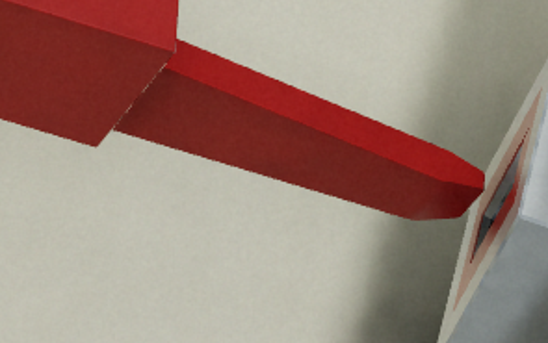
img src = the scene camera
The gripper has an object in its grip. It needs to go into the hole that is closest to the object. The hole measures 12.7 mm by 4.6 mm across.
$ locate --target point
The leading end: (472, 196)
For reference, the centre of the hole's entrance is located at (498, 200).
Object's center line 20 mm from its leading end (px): (282, 139)
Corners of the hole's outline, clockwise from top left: (523, 142), (512, 185), (474, 256), (485, 214)
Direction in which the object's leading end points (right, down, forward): [0.90, 0.26, 0.35]
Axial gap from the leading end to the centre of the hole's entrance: 2 mm
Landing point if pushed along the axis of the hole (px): (492, 203)
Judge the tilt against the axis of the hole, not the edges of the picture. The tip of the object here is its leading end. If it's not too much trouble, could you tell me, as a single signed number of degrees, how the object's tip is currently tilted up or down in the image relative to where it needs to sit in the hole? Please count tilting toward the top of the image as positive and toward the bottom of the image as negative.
+1.6°
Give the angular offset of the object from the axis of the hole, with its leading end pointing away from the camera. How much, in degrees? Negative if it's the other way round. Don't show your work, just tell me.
14.6
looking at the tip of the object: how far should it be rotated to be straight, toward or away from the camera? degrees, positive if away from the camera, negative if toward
-14.6°
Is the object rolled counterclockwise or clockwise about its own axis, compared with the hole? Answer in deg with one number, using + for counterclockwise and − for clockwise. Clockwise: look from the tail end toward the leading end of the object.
2.8
